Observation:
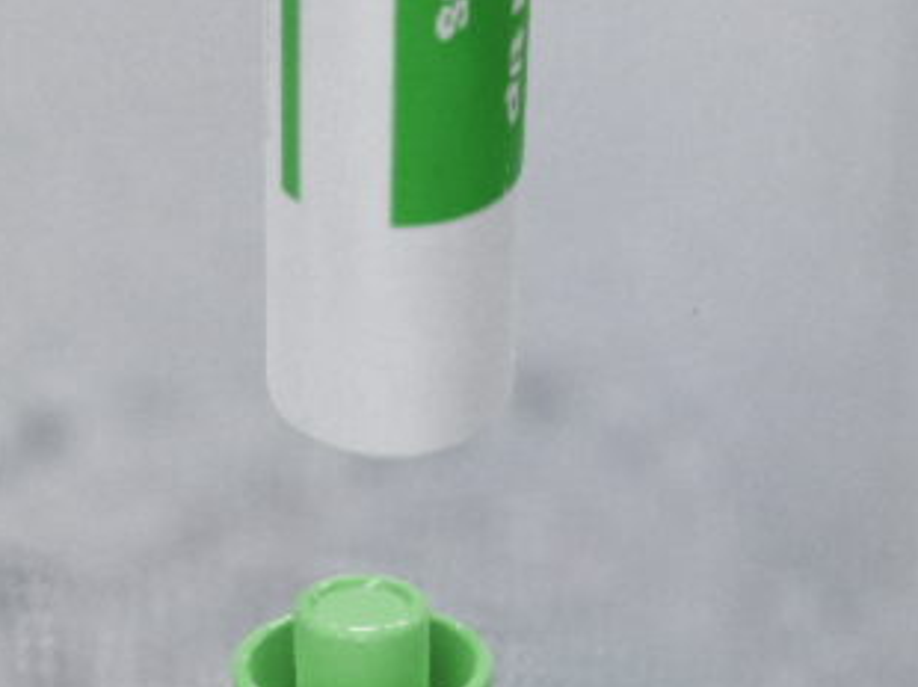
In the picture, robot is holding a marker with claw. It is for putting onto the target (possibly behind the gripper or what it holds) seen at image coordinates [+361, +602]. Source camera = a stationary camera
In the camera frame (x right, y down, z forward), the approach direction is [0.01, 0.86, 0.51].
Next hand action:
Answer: Tilt the marker's back end 11° away from the camera, pivoting on its leading end. Move the marker 2.1 mm left. Then push it straight on.

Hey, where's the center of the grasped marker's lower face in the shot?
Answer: (389, 389)

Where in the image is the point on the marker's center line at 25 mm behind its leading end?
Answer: (395, 77)

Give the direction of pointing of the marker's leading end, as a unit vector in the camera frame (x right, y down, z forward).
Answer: [-0.02, 0.75, 0.67]

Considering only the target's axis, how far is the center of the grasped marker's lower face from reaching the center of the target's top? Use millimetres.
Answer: 16.8 mm

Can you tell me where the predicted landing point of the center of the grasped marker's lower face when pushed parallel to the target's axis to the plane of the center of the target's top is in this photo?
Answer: (391, 606)
